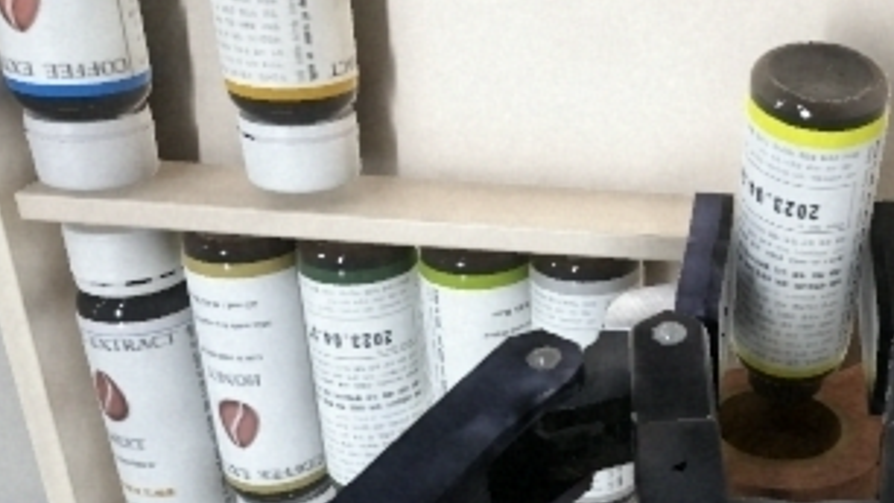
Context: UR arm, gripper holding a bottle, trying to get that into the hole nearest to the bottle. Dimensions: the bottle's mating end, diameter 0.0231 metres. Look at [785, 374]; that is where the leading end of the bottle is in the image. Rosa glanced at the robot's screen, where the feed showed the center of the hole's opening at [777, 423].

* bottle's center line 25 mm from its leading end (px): [796, 281]
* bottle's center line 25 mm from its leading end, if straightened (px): [799, 263]
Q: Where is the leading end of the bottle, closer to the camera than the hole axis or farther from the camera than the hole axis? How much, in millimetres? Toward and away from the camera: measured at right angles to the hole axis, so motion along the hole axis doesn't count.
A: 5.3 mm farther
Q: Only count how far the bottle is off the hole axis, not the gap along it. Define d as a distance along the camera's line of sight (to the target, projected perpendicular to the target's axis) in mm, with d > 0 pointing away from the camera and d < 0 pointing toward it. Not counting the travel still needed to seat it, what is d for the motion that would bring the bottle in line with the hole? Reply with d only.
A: -5.3
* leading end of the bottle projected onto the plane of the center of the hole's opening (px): [780, 409]
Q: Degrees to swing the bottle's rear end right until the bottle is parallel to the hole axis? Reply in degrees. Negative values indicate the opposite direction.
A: 0.3
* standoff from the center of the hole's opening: 8.5 mm
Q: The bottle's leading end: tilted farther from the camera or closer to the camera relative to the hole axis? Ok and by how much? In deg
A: 15.0° farther
